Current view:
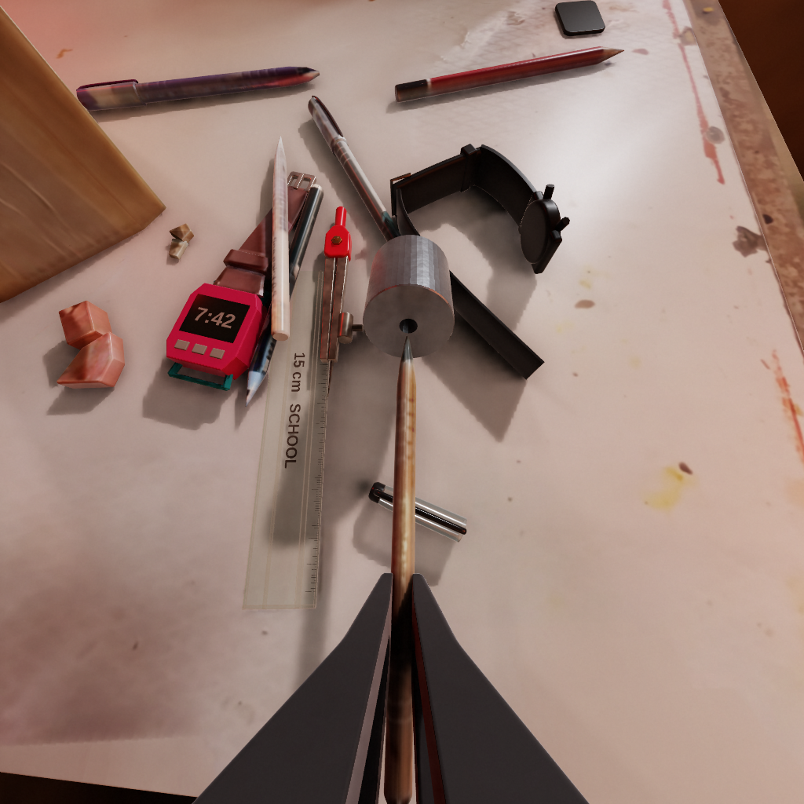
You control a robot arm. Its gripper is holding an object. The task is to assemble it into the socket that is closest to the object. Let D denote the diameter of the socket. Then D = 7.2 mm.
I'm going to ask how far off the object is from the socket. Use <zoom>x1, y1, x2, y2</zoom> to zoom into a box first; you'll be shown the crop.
<zoom>350, 290, 470, 410</zoom>
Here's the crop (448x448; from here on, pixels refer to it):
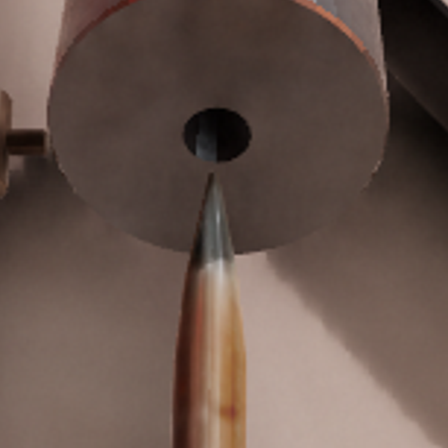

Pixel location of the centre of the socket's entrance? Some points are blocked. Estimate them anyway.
(217, 135)

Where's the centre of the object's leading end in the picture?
(213, 174)

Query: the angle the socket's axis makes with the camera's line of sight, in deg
39°

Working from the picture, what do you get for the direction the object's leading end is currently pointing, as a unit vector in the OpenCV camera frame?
[0.03, -0.95, 0.32]

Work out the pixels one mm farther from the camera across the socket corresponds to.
7.6

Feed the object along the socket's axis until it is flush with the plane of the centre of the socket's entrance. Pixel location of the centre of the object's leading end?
(214, 157)

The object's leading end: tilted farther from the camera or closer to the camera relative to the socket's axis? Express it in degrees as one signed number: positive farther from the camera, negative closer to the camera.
-19

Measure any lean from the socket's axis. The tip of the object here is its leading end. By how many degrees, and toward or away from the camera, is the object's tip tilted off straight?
19 degrees, toward the camera.

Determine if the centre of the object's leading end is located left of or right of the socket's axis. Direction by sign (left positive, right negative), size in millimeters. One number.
0.2

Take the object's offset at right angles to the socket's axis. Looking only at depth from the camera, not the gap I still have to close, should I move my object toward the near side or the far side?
Toward the near side.

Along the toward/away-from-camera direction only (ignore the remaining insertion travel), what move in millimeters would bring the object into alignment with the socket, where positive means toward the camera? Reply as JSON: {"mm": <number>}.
{"mm": 2.9}
